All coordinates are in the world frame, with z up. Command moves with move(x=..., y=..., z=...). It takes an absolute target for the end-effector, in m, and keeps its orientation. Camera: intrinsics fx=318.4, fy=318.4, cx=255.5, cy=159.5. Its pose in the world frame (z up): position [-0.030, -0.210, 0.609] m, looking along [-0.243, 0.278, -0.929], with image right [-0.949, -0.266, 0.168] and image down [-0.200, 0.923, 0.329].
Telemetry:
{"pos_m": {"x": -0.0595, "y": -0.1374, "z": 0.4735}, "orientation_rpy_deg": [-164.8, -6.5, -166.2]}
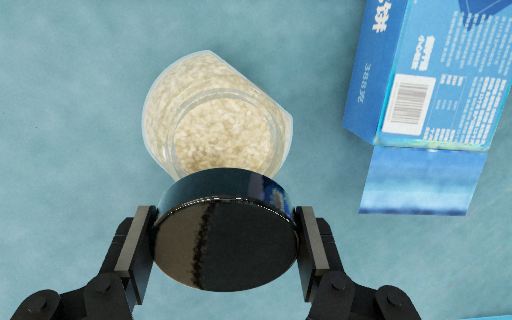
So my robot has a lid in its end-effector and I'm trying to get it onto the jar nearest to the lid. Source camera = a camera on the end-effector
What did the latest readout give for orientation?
[-164.8, -6.5, -166.2]

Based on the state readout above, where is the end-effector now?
{"x": -0.0595, "y": -0.1374, "z": 0.4735}

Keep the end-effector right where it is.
move(x=-0.0595, y=-0.1374, z=0.4735)
